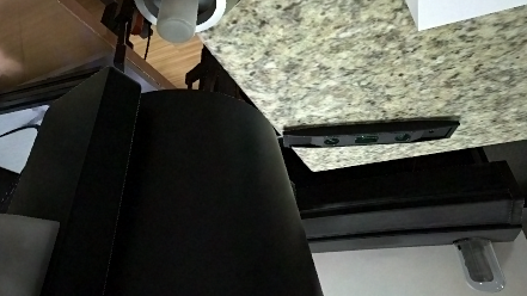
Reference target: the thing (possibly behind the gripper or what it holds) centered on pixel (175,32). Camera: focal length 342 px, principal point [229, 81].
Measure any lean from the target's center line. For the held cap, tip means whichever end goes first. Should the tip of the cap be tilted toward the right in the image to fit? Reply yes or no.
yes
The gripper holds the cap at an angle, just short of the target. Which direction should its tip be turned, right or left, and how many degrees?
Right, 7 degrees
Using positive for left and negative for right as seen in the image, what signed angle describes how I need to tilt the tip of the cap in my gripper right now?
-7°
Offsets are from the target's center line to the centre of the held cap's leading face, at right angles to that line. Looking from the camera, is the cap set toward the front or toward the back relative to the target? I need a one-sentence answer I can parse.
It is set toward the back.
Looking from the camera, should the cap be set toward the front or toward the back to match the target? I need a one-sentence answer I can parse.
It should be set toward the front.
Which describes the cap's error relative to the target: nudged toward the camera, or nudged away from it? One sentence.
It's nudged away from the camera.
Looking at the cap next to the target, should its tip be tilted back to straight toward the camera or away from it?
Its tip should be tilted back toward the camera.
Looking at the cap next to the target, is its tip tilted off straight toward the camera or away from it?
Its tip is tilted off away from the camera.
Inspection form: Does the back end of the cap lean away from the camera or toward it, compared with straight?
The back end leans 12° toward the camera.
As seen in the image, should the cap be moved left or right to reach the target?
Left
